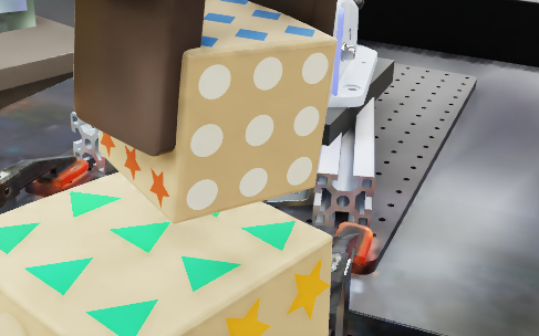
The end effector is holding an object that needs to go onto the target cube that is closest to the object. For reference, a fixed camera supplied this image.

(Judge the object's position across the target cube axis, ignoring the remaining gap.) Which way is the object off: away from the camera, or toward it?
toward

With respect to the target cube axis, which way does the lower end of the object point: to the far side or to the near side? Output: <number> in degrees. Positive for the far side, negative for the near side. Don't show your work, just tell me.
1.8

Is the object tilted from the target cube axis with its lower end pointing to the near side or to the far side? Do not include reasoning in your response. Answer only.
Far side

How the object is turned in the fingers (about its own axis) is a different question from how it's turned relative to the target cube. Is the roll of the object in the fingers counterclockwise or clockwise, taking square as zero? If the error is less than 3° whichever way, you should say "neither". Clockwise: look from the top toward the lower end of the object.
Clockwise

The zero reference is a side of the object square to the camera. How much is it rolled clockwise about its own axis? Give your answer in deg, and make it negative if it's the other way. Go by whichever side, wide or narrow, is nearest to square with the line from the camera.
-32.3

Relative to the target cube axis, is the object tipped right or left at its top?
Right

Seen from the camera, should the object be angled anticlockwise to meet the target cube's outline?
Yes

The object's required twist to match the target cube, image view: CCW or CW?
CCW

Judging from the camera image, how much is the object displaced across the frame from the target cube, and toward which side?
12.4 mm toward the right

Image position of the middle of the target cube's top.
(142, 232)

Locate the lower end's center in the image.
(206, 171)

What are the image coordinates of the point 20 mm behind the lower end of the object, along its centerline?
(214, 71)

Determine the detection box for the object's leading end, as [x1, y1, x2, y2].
[96, 128, 316, 228]

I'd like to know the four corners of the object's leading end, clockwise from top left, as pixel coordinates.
(96, 152), (232, 128), (316, 189), (172, 228)

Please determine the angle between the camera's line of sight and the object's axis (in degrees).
62.4°

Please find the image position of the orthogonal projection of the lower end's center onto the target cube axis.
(139, 157)

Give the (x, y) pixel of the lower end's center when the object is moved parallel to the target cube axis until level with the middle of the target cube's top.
(206, 247)
